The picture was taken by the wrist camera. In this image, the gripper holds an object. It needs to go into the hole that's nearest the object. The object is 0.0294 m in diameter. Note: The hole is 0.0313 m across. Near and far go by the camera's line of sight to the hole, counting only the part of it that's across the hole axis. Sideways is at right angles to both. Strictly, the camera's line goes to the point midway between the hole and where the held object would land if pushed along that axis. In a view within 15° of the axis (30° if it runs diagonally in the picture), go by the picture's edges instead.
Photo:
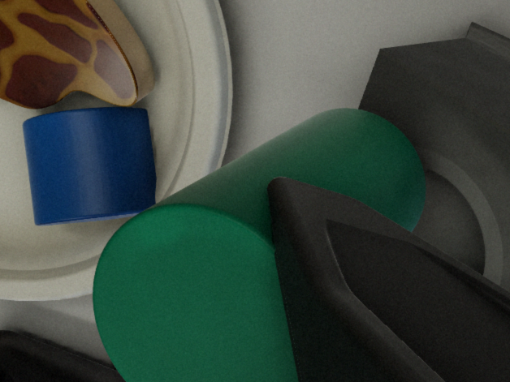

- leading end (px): (351, 183)
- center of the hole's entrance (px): (415, 241)
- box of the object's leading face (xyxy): [279, 107, 426, 255]
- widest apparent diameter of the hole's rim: 159 px
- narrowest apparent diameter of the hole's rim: 124 px
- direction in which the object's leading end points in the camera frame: [0.28, -0.25, 0.93]
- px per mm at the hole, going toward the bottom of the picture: 5.1
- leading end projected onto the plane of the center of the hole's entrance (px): (381, 173)
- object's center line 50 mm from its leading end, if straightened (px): (125, 260)
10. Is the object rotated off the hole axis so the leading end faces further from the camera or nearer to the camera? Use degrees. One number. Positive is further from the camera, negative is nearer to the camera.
18
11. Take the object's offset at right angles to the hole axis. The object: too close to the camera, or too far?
Too far
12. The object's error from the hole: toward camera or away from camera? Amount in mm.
Away from camera, 1.3 mm.
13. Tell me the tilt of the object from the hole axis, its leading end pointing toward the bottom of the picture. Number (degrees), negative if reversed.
-11
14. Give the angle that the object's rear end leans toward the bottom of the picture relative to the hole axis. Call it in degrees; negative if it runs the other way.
11
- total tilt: 21 degrees
